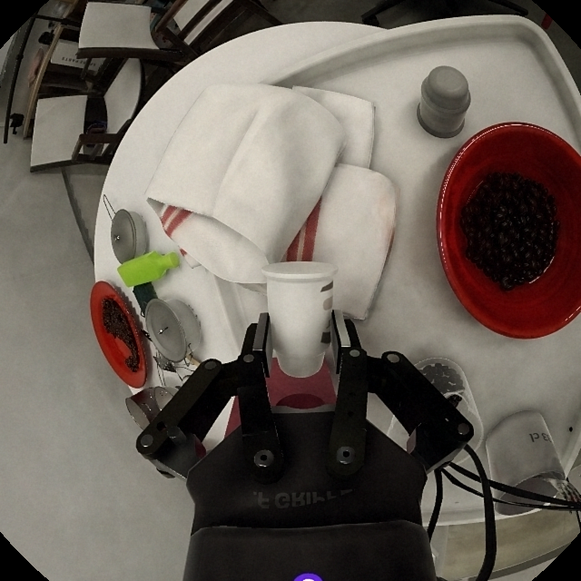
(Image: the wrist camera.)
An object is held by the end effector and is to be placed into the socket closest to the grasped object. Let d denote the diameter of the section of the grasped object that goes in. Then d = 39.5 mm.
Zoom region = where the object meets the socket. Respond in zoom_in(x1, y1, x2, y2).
zoom_in(220, 190, 540, 510)
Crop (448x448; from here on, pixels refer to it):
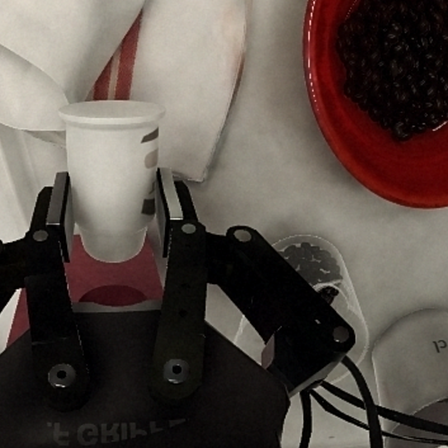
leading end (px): (113, 251)
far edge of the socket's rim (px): (112, 284)
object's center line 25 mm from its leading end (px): (112, 206)
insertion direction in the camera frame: [0.04, 0.97, 0.25]
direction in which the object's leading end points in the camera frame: [0.02, 0.97, 0.25]
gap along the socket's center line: 44.6 mm
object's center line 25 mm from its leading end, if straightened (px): (111, 206)
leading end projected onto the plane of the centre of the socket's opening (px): (115, 318)
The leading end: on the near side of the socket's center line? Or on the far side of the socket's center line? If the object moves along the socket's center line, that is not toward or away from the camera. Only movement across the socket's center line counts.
near side
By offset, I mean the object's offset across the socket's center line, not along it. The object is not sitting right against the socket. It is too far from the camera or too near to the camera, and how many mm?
Too near to the camera, by 10.6 mm.
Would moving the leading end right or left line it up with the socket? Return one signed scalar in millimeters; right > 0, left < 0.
-0.8
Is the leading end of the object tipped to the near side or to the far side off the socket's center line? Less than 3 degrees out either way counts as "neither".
neither
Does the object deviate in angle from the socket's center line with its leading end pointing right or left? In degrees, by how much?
1.5 degrees left
